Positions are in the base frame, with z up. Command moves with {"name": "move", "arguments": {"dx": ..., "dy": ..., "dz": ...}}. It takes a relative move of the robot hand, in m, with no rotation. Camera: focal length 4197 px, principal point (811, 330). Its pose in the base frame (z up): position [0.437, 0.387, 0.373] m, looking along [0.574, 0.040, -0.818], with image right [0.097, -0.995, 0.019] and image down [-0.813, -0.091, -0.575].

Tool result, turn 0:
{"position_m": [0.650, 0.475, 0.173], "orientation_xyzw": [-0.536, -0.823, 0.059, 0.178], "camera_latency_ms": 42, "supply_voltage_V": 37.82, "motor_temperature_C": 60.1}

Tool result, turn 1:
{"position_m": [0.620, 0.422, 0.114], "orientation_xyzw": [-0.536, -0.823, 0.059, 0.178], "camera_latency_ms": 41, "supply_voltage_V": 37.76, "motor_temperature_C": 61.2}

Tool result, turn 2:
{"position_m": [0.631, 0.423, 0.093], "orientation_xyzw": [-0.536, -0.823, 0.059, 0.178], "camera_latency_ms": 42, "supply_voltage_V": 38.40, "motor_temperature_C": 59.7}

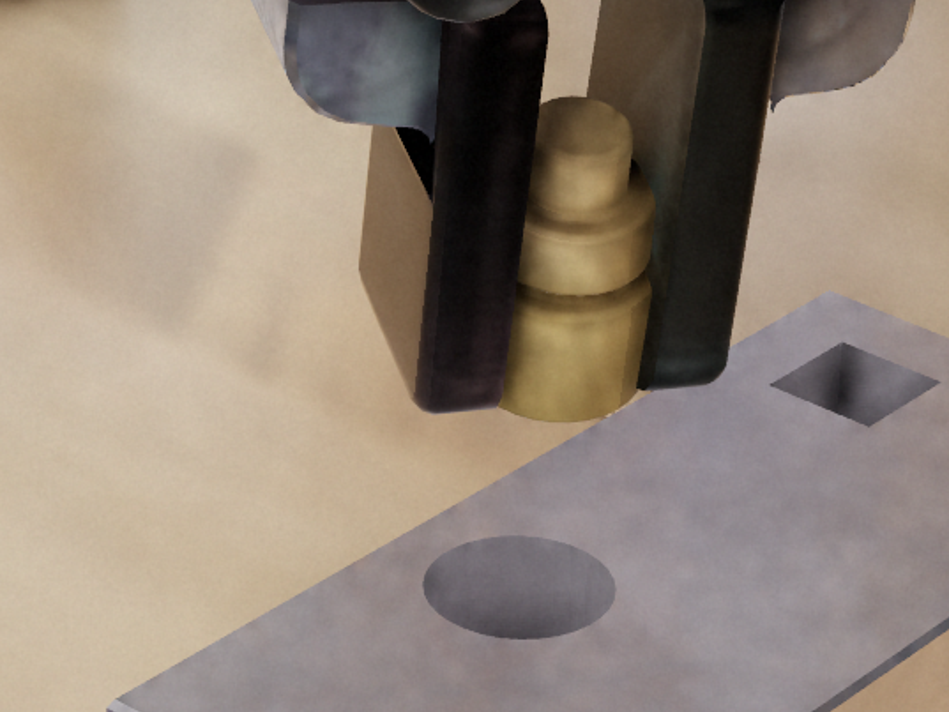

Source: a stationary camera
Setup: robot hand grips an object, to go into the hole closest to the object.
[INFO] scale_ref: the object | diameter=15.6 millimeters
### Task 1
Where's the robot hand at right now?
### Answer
[0.631, 0.423, 0.093]
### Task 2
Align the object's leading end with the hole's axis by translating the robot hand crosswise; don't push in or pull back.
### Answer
{"name": "move", "arguments": {"dx": -0.002, "dy": 0.002, "dz": 0.001}}
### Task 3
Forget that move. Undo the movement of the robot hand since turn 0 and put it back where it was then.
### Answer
{"name": "move", "arguments": {"dx": 0.019, "dy": 0.052, "dz": 0.080}}
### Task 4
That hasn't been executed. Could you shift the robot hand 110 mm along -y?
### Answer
{"name": "move", "arguments": {"dx": 0.000, "dy": -0.110, "dz": 0.000}}
